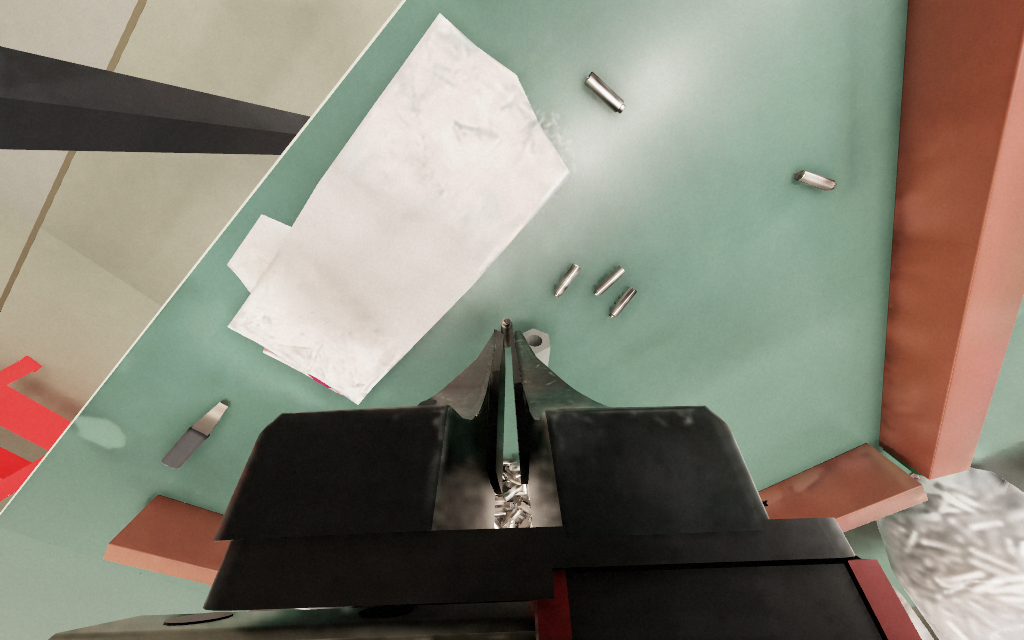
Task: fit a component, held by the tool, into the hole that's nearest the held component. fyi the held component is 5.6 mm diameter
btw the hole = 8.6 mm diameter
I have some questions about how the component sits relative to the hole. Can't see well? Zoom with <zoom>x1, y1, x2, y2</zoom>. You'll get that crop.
<zoom>440, 290, 550, 400</zoom>
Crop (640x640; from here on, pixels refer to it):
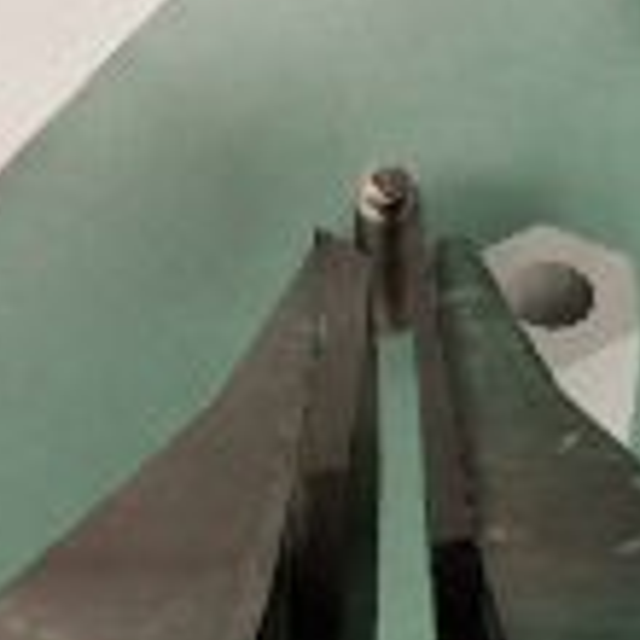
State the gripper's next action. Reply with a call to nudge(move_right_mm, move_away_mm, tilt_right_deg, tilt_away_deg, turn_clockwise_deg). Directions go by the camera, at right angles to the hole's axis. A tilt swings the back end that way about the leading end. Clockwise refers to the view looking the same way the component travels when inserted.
nudge(14.2, 11.9, 0, 14, 0)
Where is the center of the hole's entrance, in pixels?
[549, 294]
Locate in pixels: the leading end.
[390, 309]
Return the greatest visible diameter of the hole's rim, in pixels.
92 px
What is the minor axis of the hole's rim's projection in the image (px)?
67 px
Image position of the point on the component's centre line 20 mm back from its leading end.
[386, 186]
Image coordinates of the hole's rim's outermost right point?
[596, 296]
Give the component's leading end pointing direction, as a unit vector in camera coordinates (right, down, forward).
[0.00, 0.53, 0.85]
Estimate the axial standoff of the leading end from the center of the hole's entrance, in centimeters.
1.06 cm
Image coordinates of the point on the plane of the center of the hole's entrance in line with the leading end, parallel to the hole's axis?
[391, 387]
